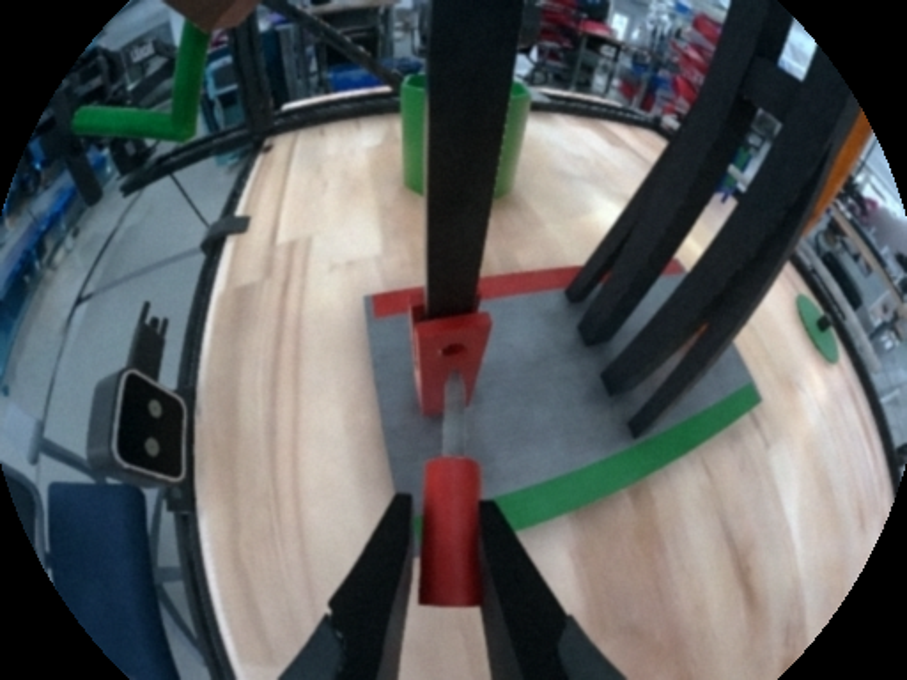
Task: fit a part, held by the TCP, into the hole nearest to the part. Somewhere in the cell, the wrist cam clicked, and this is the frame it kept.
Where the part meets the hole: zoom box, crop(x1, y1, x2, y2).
crop(360, 290, 540, 470)
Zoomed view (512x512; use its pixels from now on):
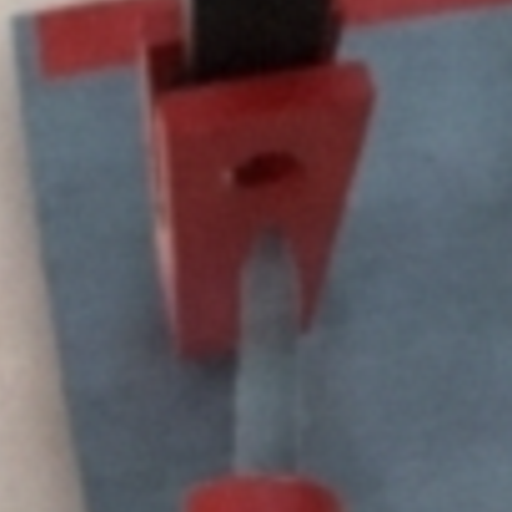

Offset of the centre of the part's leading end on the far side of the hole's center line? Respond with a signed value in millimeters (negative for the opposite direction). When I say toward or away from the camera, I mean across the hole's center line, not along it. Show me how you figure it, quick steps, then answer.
Leading end at (271, 229), hole at (266, 175)
Gap along the axis ≈ 3.9 mm
Pushed straight in, it lands at (263, 199)
Its miss has a component of 21.9 px to the far side
Scale that way ≈ 4.12 px/mm
Offset = 21.9 / 4.12 = 5.3 mm
=> 5.3

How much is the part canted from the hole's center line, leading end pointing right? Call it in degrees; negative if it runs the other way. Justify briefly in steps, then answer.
Leading end at (271, 229)
30 mm back along its center line: (266, 476)
If it were straight, that would be at (346, 488)
The difference has a component of 69.6 px left
At about 10.29 px/mm, that's 69.6 / 10.29 = 6.8 mm
Its tail end leans asin(6.8 / 30) = 13° that way, so its leading end points right
=> 13

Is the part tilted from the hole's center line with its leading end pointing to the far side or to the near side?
far side
